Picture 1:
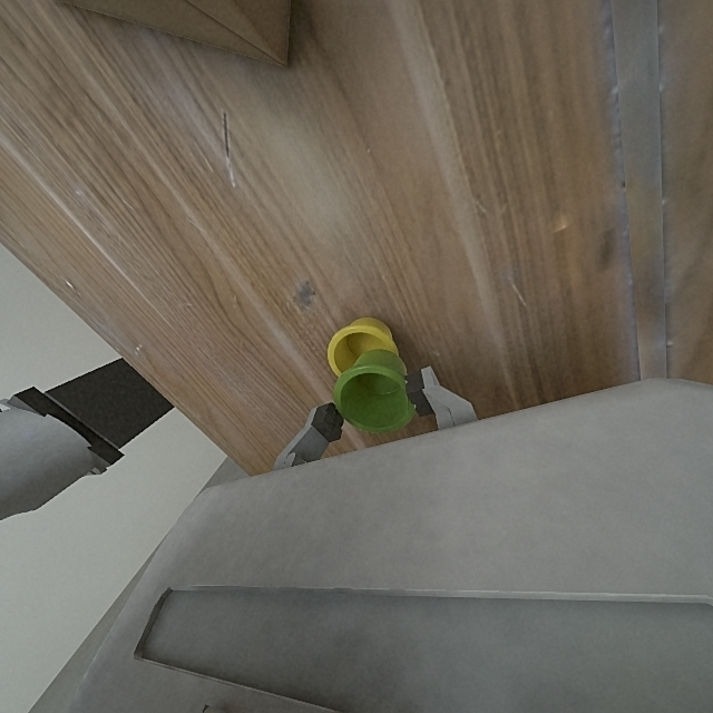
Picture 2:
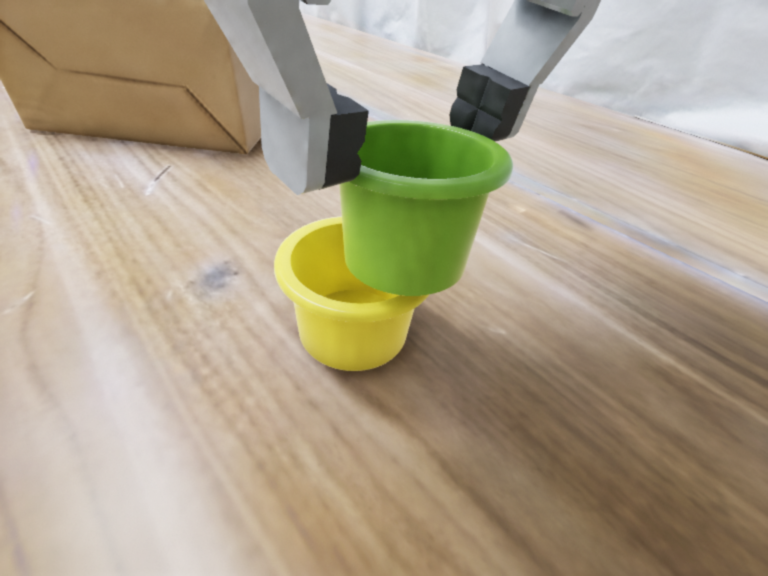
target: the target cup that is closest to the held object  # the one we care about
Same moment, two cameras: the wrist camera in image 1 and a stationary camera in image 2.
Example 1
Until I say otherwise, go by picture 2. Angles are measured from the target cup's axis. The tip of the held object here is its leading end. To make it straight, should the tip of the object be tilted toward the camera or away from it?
The tip should be tilted 3° away from the camera.
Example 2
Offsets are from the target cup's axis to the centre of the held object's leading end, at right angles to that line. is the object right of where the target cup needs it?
yes
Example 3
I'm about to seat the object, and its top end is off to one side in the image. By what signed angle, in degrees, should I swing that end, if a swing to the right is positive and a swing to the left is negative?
2°
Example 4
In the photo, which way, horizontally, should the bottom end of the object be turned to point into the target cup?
Left
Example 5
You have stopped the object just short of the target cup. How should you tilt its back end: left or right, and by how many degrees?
Right, 2°
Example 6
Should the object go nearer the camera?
No
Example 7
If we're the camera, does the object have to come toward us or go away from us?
away from us
